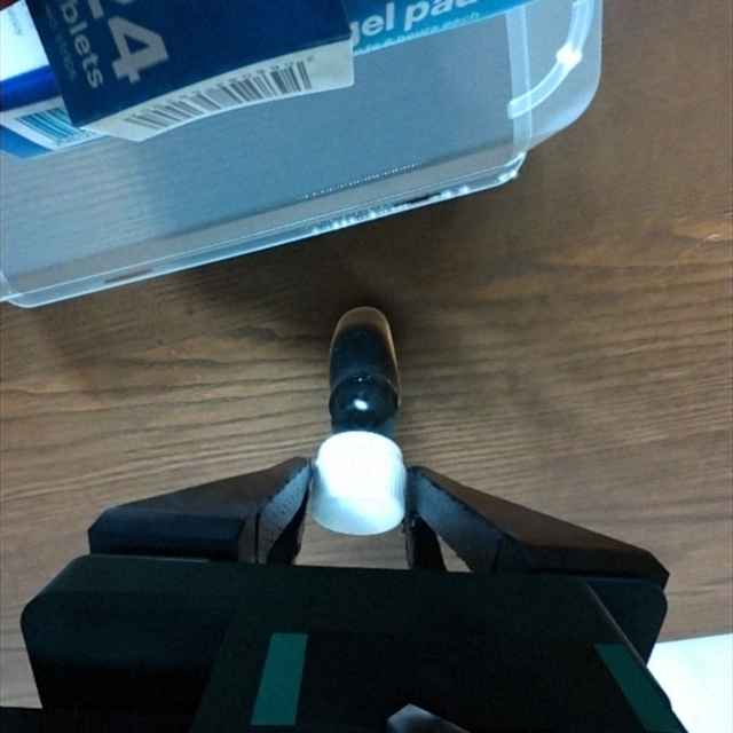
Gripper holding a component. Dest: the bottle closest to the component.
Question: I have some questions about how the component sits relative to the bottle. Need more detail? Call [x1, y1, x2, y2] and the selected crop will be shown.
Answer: [270, 340, 490, 560]
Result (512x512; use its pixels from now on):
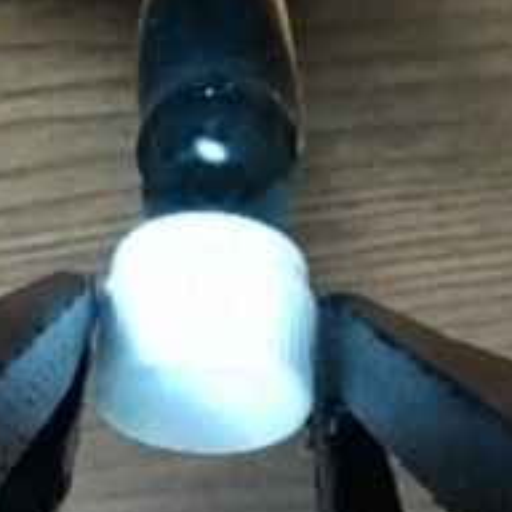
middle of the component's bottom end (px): (210, 270)
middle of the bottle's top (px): (215, 195)
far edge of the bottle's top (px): (212, 260)
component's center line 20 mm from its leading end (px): (202, 400)
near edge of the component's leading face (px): (213, 211)
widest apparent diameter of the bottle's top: 150 px
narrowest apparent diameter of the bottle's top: 130 px
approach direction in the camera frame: [0.02, -0.34, 0.94]
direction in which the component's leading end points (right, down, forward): [0.04, -0.68, 0.73]
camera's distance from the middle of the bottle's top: 14.4 cm
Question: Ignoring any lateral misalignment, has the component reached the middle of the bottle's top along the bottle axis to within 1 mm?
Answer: no
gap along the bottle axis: 14.0 mm
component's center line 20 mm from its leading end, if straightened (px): (205, 360)
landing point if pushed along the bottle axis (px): (212, 222)
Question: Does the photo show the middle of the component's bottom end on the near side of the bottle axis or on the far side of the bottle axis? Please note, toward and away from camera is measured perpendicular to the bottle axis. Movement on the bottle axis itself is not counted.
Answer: far side
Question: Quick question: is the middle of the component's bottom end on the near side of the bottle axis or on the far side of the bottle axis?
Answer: far side
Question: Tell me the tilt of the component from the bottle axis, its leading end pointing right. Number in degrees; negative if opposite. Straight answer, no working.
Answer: 0
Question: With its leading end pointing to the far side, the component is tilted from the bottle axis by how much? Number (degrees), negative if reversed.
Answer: -23
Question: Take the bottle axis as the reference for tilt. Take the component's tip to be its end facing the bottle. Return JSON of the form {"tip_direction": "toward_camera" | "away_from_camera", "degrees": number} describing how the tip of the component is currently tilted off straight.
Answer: {"tip_direction": "toward_camera", "degrees": 23}
